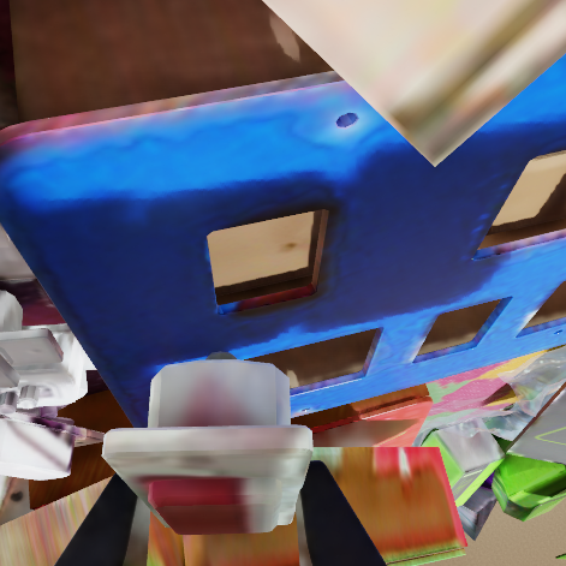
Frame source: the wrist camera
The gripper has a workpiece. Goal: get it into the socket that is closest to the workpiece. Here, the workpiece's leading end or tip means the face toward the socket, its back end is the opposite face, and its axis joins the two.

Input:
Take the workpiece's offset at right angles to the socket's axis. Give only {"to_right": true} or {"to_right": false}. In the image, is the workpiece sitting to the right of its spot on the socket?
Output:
{"to_right": false}

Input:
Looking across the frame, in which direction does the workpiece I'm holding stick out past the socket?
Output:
To the left.

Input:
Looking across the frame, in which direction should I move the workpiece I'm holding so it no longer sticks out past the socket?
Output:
To the right.

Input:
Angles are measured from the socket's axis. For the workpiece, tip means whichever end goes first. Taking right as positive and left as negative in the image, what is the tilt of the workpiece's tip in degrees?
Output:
13°

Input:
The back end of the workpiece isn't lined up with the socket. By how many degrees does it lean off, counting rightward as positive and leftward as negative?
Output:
-13°

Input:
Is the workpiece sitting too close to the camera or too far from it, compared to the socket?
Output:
Too close

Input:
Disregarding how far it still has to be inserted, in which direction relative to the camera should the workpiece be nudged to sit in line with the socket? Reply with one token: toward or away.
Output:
away

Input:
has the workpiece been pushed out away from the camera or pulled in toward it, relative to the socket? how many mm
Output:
pulled in toward the camera, 3.4 mm

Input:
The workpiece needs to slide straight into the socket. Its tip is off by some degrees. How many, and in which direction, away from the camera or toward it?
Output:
2 degrees, away from the camera.
